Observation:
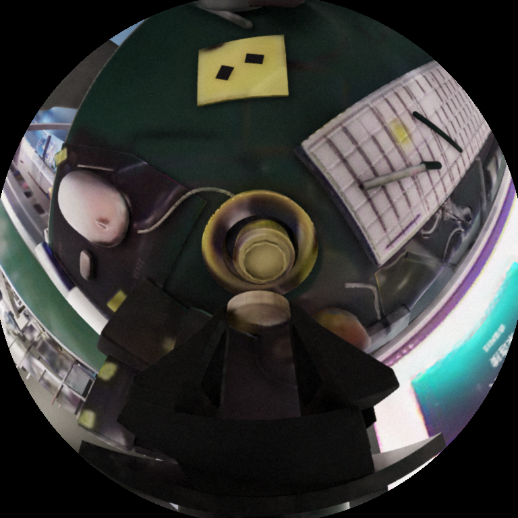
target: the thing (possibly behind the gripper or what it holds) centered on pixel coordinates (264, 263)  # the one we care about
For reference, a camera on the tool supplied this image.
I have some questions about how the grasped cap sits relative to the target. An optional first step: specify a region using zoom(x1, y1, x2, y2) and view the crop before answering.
zoom(160, 210, 320, 370)
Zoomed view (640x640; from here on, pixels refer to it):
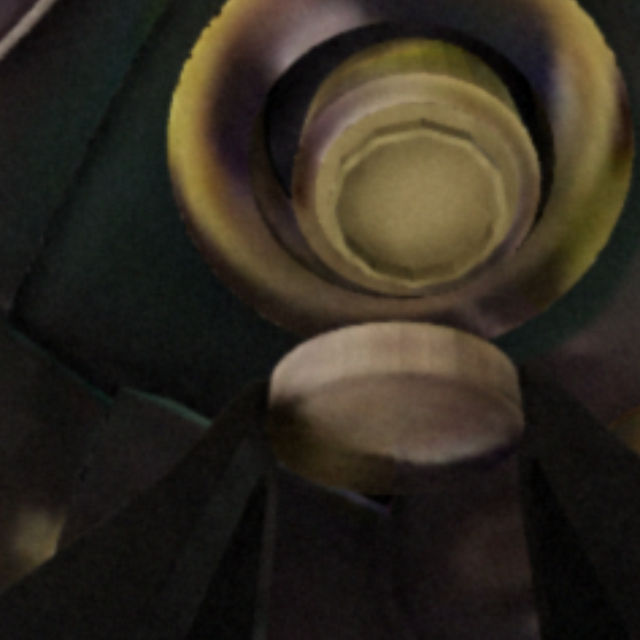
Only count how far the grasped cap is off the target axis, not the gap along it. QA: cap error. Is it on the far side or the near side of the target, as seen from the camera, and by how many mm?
Far side, 14.5 mm
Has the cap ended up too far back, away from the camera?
Yes
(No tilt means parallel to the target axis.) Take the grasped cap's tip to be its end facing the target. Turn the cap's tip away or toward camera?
away
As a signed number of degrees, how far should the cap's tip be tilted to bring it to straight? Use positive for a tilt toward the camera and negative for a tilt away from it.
-15.3°
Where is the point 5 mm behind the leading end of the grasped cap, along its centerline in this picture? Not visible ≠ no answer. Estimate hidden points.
(395, 423)
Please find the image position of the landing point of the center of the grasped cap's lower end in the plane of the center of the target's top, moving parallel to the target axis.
(392, 277)
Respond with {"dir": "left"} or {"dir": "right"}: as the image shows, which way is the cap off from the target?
{"dir": "left"}
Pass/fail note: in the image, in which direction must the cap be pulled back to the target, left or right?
Right
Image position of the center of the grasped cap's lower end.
(394, 396)
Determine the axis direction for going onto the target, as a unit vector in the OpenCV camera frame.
[-0.02, -0.46, 0.89]
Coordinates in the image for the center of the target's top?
(418, 212)
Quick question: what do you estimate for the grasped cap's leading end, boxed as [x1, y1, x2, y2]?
[269, 321, 518, 453]
